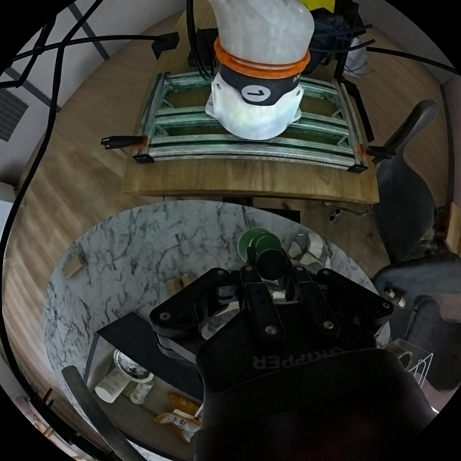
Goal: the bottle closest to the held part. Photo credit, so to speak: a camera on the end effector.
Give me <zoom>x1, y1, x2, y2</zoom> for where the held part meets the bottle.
<zoom>210, 210, 310, 310</zoom>
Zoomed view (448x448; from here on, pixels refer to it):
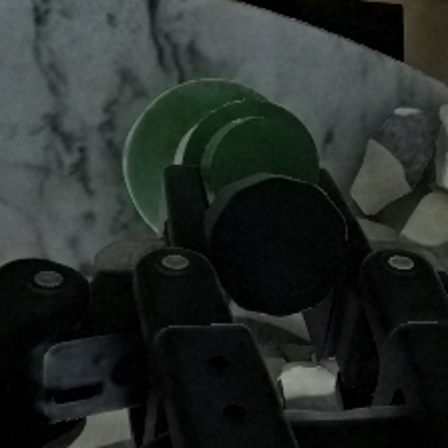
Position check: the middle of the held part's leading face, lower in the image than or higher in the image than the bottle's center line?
Lower
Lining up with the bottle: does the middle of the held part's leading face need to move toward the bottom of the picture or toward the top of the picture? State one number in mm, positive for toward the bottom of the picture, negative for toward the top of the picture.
-11.3
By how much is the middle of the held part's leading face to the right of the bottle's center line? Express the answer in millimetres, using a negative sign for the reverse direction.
-1.5
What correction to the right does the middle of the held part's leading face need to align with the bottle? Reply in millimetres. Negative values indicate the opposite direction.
1.5
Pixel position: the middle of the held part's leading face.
(263, 238)
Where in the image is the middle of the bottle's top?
(265, 172)
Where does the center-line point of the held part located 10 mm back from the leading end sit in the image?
(274, 245)
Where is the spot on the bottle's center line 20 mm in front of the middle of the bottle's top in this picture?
(287, 175)
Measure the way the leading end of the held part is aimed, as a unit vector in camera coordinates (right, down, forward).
[0.02, 0.05, 1.00]
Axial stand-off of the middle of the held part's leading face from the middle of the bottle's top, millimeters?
Unclear from nearly end-on: about 0 to 11 mm. A side view would help.
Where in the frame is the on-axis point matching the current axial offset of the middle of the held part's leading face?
(272, 173)
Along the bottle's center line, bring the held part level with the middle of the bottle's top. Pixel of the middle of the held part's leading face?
(257, 235)
